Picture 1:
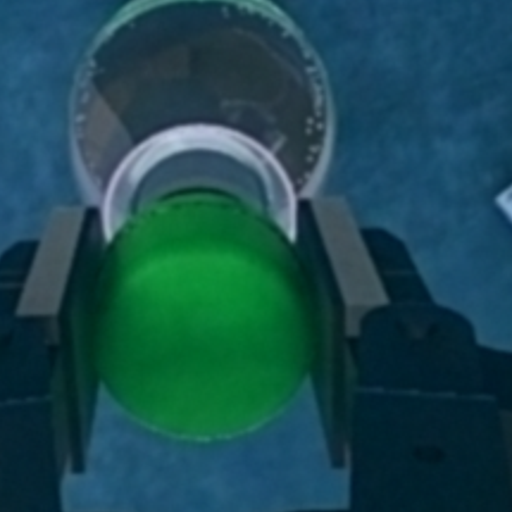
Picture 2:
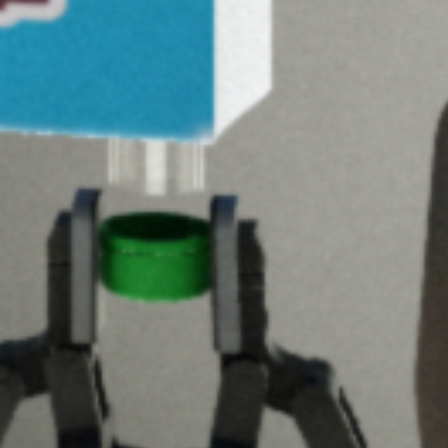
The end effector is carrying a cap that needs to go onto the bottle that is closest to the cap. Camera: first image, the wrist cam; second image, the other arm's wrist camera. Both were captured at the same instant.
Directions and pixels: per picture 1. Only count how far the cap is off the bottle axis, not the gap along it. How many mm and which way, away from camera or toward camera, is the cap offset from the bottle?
1.6 mm away from the camera.
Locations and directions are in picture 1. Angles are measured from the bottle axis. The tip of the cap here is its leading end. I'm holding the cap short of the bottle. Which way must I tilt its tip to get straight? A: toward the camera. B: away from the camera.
B
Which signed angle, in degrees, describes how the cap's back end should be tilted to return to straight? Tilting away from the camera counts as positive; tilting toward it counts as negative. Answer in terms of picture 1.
-4°
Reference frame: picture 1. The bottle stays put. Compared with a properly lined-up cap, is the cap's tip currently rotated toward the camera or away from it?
The tip is rotated 4° toward the camera.
